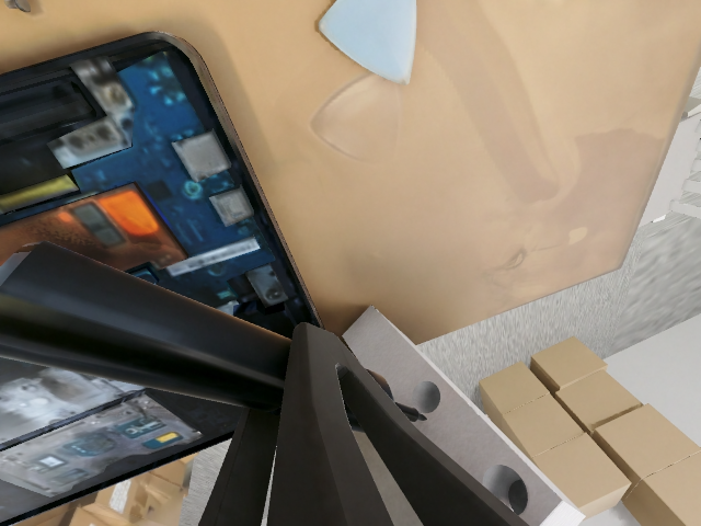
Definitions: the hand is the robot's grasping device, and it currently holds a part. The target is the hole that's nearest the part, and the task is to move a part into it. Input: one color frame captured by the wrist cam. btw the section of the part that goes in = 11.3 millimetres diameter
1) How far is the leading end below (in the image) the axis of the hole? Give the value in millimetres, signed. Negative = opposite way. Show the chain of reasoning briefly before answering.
Leading end at [426, 418], hole at [425, 396]
Gap along the axis ≈ 3.7 mm
Pushed straight in, it lands at [430, 421]
Its miss has a component of 25.0 px down in the image
Scale that way ≈ 2.48 px/mm
Offset = 25.0 / 2.48 = 10.1 mm
=> 10.1
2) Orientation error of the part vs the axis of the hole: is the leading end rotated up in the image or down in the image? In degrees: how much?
up, 5 degrees
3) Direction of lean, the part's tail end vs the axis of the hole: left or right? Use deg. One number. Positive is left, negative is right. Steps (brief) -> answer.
Leading end at [426, 418]
50 mm back along its center line: [344, 393]
If it were straight, that would be at [356, 374]
The difference has a component of 13.1 px left
At about 2.69 px/mm, that's 13.1 / 2.69 = 4.9 mm
Its tail end leans asin(4.9 / 50) = 6° that way, so its leading end points right
=> 6
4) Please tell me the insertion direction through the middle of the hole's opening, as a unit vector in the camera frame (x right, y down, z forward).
[0.59, 0.58, 0.56]
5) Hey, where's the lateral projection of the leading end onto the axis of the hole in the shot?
[422, 394]
